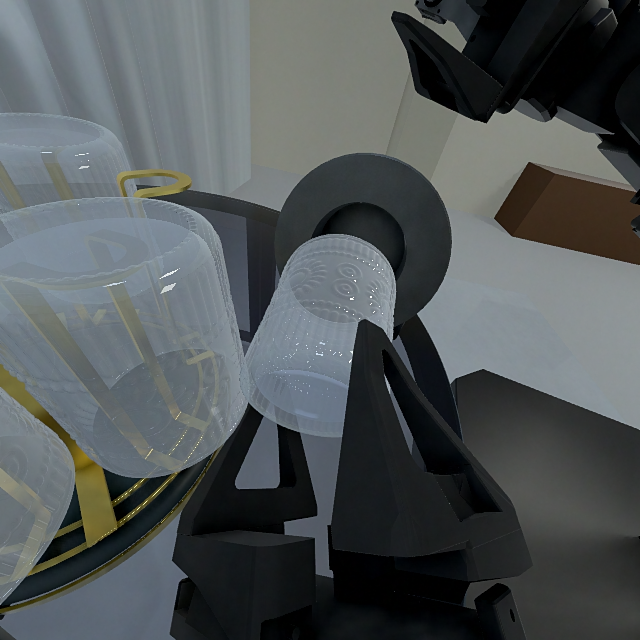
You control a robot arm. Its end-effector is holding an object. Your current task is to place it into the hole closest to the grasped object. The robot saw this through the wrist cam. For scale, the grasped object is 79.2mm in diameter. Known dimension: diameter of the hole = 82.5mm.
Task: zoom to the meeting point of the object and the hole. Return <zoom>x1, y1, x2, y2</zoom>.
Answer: <zoom>180, 190, 480, 490</zoom>
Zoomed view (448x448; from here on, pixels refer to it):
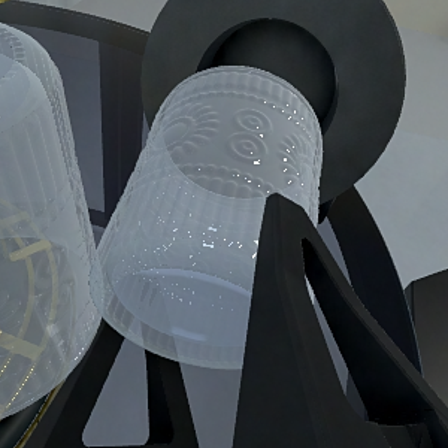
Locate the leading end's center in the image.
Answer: [236, 142]
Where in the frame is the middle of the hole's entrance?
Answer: [262, 97]
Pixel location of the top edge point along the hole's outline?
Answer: [266, 17]
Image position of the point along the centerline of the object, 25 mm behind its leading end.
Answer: [228, 175]
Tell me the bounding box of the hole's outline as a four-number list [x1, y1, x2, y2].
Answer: [193, 18, 338, 165]
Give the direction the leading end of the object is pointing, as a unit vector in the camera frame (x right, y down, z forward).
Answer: [0.19, -0.68, 0.71]
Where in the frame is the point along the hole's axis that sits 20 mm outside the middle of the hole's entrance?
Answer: [257, 103]
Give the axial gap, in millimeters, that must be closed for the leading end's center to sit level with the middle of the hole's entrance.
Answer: Unclear from nearly end-on: roughly 31 to 55 mm. A look from the side would help.
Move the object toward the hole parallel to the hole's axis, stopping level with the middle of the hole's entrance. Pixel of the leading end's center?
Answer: [251, 120]
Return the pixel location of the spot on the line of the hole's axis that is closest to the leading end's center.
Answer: [250, 114]
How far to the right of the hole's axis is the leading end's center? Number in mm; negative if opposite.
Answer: -5.8
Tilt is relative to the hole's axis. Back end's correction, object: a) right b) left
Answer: b
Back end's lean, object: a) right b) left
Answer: a
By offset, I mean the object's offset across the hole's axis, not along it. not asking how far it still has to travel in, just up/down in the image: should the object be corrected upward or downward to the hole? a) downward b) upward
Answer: b
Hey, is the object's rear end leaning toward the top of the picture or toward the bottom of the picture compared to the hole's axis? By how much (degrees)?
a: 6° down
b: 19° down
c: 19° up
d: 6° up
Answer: b
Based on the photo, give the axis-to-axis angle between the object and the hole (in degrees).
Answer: 19
